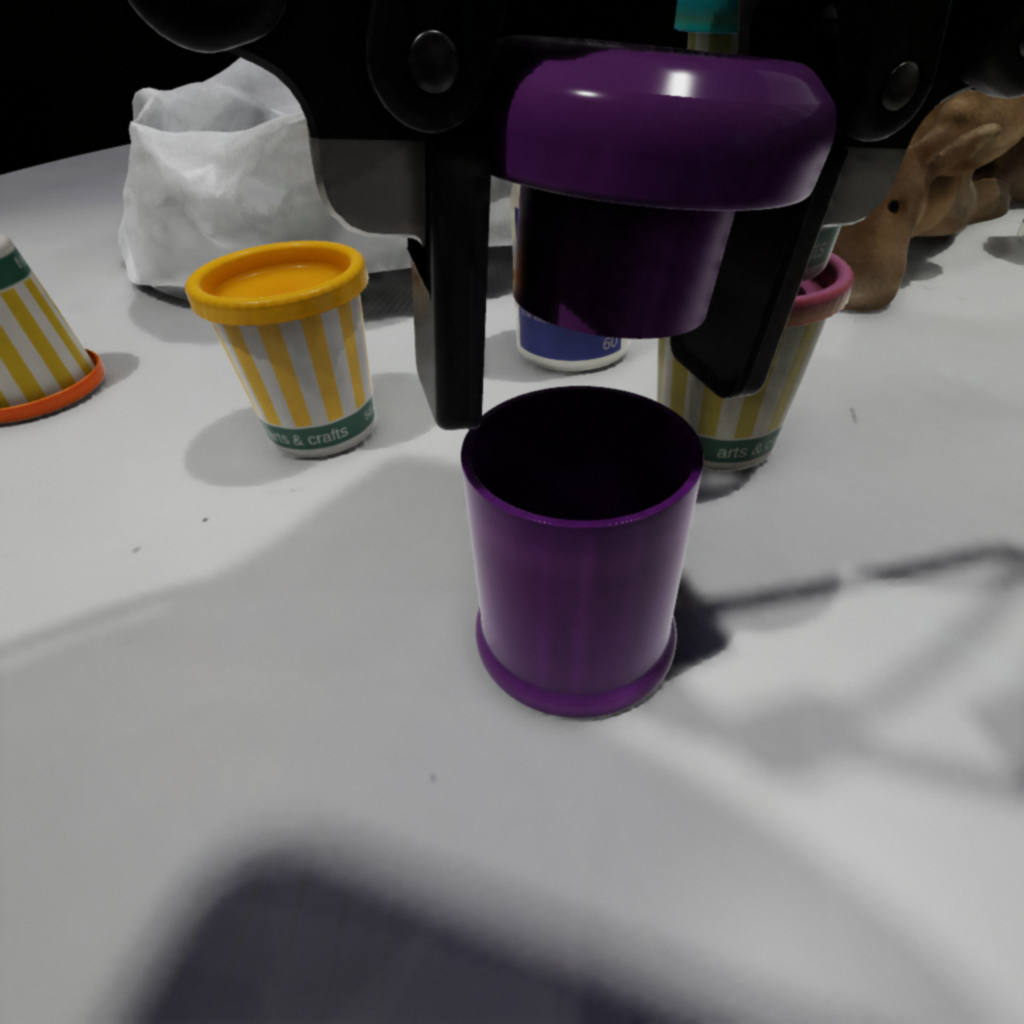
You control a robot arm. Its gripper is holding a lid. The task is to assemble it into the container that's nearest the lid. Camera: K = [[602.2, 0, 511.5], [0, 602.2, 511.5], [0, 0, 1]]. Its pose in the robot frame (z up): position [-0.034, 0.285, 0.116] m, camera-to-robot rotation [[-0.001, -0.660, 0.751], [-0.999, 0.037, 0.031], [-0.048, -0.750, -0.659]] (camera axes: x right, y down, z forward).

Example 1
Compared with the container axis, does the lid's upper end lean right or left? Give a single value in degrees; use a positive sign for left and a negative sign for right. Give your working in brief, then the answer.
Bottom at (608, 298)
30 mm back along its center line: (652, 48)
If it were straight, that would be at (623, 48)
The difference has a component of 29.7 px right
At about 8.59 px/mm, that's 29.7 / 8.59 = 3.5 mm
Its upper end leans asin(3.5 / 30) = 7° that way, so its bottom points left
Final answer: -7
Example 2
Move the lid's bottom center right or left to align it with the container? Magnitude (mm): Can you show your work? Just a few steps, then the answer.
Bottom at (608, 298), container at (579, 445)
Gap along the axis ≈ 26.1 mm
Pushed straight in, it lands at (600, 441)
Its miss has a component of 20.0 px right
Scale that way ≈ 5.64 px/mm
Offset = 20.0 / 5.64 = 3.5 mm
Final answer: 3.5 mm left
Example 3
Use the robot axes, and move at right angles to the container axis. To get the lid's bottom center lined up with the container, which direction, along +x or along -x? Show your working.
Move right ≈ -3.6 mm, along [-0.12, -0.99, 0.00]
Move to the far side ≈ -1.4 mm, along [0.99, -0.12, 0.00]
x: -3.6 × -0.12 + -1.4 × 0.99 = -1.0 mm
Final answer: -x
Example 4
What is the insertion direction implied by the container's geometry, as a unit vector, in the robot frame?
[0.00, 0.00, -1.00]
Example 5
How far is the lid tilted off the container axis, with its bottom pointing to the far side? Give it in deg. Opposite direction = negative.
-3
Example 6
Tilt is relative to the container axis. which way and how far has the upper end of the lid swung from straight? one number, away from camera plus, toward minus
+3°
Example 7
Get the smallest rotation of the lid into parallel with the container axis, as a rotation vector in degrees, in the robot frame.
[-7, -2, 0]
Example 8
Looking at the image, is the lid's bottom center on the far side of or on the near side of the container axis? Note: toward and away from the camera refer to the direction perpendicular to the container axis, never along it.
far side
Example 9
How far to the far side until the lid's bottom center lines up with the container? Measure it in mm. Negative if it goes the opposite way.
-1.4
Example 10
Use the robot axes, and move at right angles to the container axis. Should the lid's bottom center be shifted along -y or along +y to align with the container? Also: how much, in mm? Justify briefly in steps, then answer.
Move right ≈ -3.6 mm, along [-0.12, -0.99, 0.00]
Move to the far side ≈ -1.4 mm, along [0.99, -0.12, 0.00]
y: -3.6 × -0.99 + -1.4 × -0.12 = 3.7 mm
Final answer: 3.7 mm +y
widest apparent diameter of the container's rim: 225 px
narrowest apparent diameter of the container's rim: 130 px
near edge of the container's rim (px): (574, 520)
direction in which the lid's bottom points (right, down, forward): [-0.07, 0.77, 0.63]
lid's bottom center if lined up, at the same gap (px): (584, 302)
